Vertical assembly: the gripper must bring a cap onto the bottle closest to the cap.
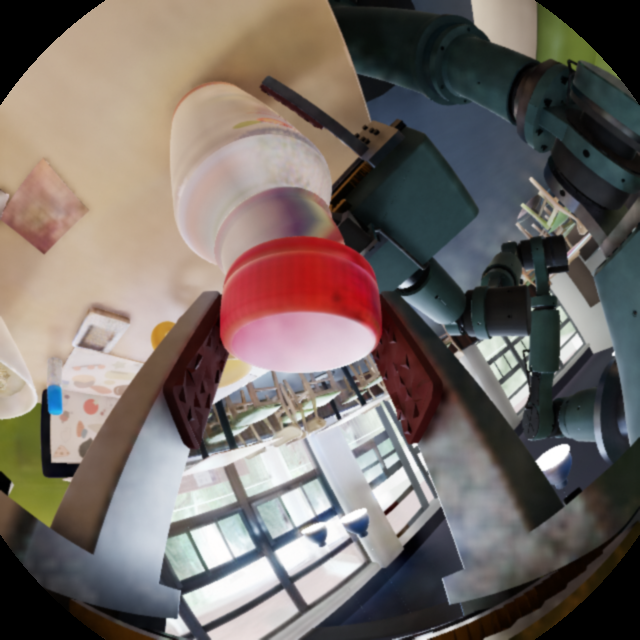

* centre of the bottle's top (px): (290, 269)
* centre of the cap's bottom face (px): (300, 291)
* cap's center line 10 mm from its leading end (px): (300, 323)
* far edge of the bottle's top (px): (305, 297)
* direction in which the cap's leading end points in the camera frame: [-0.05, -0.87, 0.50]
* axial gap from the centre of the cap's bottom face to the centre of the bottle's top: 8.4 mm
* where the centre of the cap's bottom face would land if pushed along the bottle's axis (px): (289, 269)
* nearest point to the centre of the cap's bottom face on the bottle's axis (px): (301, 291)
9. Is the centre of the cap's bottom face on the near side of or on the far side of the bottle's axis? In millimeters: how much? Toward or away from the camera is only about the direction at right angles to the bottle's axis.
0.2 mm to the near side
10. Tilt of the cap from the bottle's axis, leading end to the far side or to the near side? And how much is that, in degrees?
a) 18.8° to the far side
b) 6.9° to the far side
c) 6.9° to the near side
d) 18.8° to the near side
b
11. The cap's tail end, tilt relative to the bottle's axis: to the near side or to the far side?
near side
